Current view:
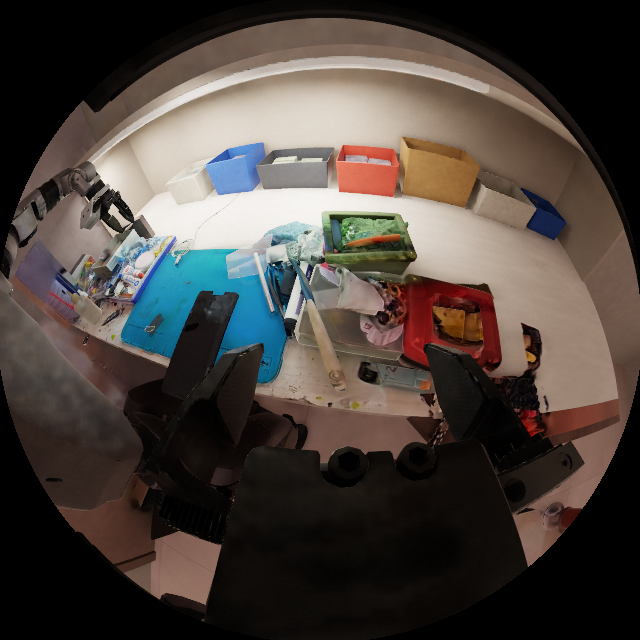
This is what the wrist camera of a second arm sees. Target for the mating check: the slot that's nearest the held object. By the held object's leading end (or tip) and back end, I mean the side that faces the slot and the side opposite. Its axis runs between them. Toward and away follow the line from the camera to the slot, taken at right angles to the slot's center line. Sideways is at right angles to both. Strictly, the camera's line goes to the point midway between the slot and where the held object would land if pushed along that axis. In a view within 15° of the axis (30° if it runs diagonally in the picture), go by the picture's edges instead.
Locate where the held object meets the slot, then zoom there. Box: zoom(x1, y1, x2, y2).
zoom(90, 170, 190, 270)
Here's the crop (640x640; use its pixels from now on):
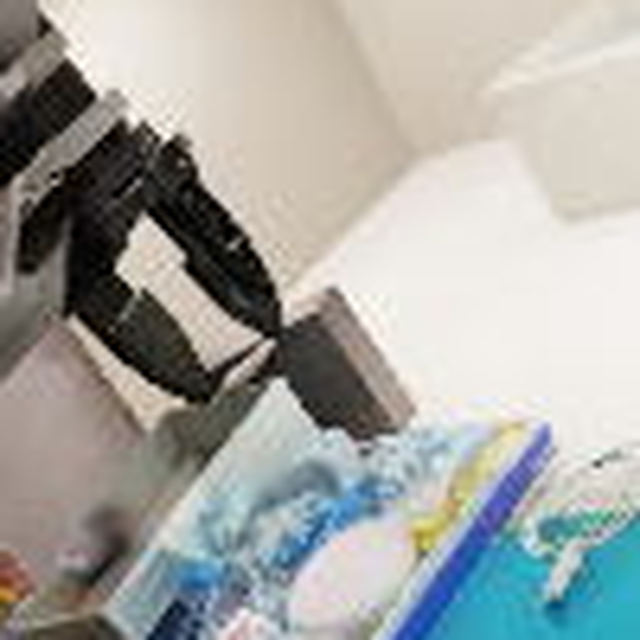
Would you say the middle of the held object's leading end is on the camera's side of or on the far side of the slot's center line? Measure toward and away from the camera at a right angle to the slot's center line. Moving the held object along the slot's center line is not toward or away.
Camera's side
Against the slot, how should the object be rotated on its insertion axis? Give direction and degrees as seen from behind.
Clockwise 8.4°
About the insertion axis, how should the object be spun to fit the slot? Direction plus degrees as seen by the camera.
CW 8.4°
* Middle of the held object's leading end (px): [253, 354]
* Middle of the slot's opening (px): [239, 377]
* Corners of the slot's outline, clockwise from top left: [203, 392], [272, 353], [277, 361], [209, 400]
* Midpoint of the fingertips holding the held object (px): [249, 369]
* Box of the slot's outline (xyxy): [203, 353, 277, 400]
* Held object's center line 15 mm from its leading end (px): [240, 377]
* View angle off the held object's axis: 39.0°
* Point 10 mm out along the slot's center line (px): [228, 393]
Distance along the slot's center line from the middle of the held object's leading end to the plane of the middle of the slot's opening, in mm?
Can't tell exactly at this size: probably 0 to 21 mm. A closer look would settle it.
